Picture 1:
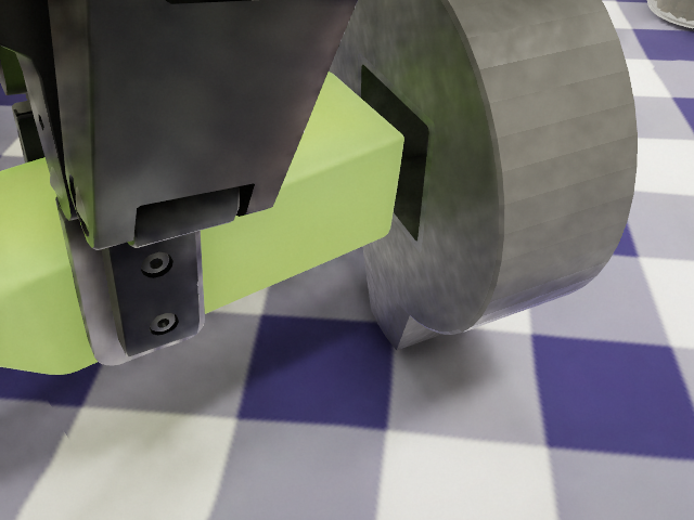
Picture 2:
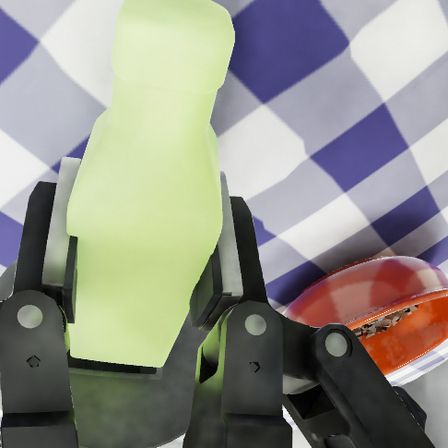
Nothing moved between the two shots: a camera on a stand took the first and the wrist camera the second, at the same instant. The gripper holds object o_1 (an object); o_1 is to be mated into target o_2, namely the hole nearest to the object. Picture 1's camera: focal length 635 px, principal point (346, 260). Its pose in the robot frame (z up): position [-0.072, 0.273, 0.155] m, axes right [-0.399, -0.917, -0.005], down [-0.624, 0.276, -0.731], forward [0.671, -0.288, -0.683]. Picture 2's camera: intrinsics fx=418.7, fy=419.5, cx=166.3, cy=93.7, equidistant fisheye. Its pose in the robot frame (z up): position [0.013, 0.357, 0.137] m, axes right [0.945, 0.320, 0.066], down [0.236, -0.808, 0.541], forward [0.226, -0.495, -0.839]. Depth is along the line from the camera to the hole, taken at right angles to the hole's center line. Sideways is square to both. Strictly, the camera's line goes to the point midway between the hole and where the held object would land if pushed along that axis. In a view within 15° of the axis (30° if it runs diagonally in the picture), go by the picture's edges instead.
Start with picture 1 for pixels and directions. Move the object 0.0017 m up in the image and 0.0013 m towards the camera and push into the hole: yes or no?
No. That move goes the wrong way. Tilt the object's rear end 6° up in the image and 7° away from the camera, pivoting on its leading end. Twist it 6° counterclockwise, as seen from its rear end. Move the object 0.0017 m down in the image and 0.0013 m towards the camera. Then push it straight in.
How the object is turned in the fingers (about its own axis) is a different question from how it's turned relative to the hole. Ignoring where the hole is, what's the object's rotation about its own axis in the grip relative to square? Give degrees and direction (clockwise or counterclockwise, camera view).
5° clockwise
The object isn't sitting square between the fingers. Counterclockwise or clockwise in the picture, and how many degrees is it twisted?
Clockwise, 5°
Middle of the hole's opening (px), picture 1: (389, 152)
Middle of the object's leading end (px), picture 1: (365, 151)
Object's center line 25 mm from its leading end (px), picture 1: (275, 184)
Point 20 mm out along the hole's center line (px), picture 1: (314, 171)
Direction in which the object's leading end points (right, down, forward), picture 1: [0.84, -0.38, 0.39]
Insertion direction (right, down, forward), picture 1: [0.92, -0.28, 0.29]
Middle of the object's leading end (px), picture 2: (119, 328)
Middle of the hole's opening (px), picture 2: (110, 332)
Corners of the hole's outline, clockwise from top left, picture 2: (67, 289), (153, 301), (157, 375), (61, 366)
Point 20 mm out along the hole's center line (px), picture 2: (123, 309)
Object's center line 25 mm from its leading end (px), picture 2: (125, 296)
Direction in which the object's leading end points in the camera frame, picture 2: [-0.16, 0.84, 0.52]
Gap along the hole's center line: 0.0057 m
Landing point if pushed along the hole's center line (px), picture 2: (116, 334)
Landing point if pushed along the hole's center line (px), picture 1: (386, 145)
